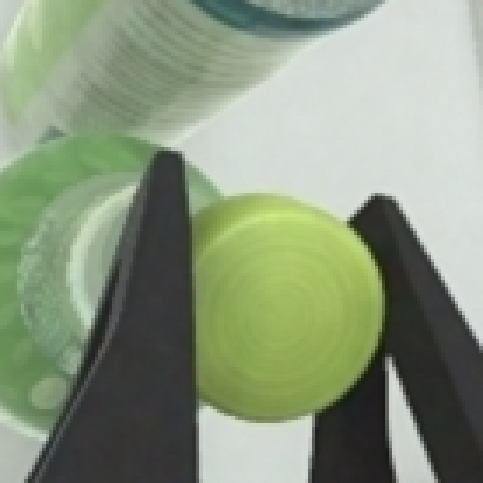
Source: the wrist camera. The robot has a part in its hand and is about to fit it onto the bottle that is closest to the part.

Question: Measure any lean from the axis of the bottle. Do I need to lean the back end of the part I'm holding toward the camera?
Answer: No.
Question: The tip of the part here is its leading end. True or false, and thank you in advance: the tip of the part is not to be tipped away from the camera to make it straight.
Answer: True
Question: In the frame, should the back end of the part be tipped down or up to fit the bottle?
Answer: up
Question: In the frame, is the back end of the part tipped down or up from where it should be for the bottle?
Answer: down
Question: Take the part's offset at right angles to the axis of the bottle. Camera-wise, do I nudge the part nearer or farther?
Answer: nearer
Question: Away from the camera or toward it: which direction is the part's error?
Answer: Away from the camera.
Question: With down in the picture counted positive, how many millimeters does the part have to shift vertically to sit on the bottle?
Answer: -6 mm
